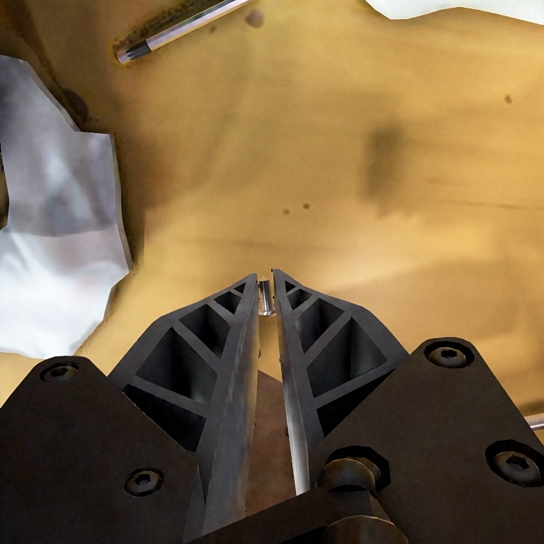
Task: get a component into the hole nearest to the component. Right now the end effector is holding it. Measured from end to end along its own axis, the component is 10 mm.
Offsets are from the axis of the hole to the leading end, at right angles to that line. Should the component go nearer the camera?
Yes

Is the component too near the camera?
No

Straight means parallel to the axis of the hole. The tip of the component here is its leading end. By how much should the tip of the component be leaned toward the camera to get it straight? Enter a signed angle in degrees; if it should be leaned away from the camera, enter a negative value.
-6°

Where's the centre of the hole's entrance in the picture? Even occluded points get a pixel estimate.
(295, 430)

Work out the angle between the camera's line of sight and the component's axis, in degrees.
76 degrees

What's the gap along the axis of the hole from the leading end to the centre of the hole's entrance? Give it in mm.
27.6 mm

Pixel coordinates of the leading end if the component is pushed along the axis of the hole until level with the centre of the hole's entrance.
(282, 411)
